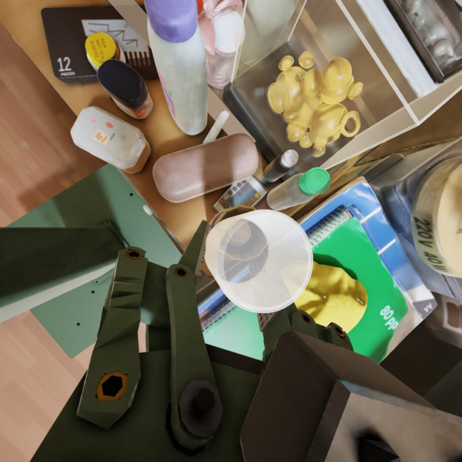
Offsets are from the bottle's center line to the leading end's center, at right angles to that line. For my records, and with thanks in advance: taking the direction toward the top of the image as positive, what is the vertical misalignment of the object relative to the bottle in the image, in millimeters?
-11.9 mm

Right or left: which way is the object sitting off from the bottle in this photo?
left

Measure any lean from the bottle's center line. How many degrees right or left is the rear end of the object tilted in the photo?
5° right.

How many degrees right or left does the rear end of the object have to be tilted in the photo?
5° left.

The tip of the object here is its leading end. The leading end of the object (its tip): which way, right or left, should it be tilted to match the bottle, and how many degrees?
Right, 5°
